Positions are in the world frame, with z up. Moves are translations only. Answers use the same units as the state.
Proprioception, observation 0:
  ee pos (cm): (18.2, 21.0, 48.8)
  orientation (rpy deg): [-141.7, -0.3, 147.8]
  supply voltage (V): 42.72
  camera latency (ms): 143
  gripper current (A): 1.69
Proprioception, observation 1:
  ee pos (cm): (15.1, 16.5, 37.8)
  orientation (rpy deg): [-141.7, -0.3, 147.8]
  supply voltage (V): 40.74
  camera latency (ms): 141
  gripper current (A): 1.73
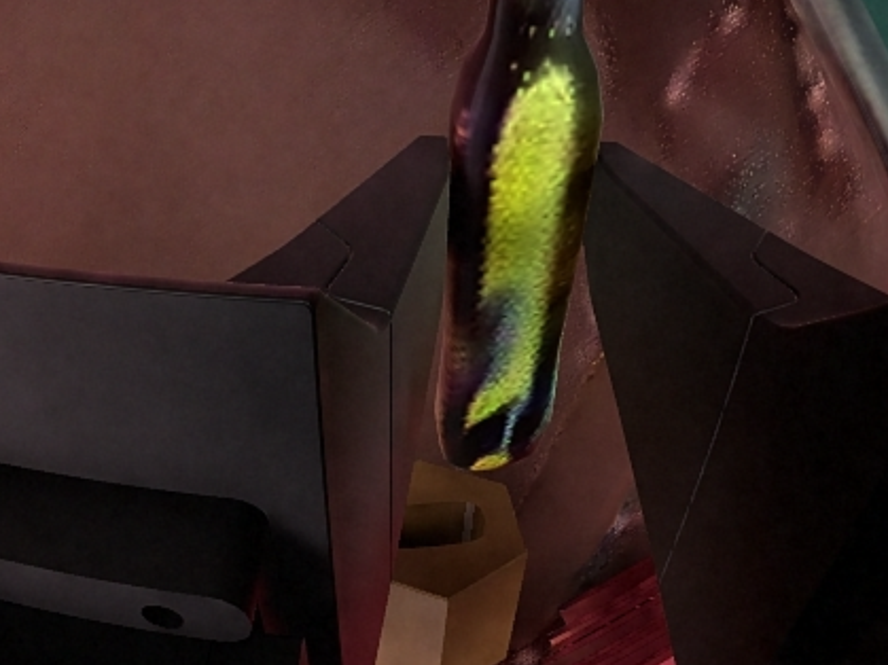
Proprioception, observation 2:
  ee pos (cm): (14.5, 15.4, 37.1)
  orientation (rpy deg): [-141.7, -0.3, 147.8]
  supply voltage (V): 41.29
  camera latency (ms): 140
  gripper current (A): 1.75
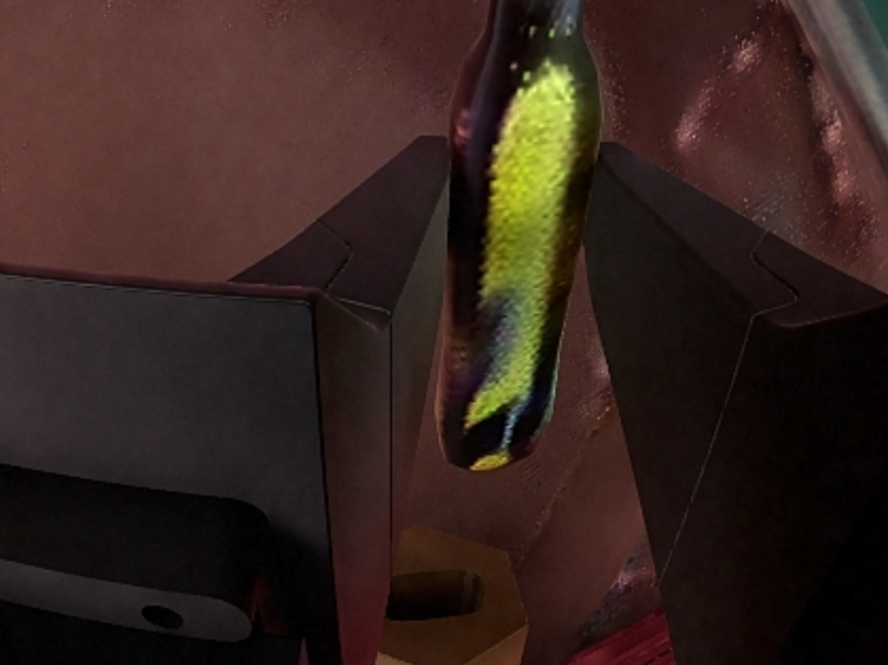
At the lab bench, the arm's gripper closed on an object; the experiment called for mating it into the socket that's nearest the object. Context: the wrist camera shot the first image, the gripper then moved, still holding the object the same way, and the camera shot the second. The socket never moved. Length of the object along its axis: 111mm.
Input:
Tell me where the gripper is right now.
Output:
(14.5, 15.4, 37.1)
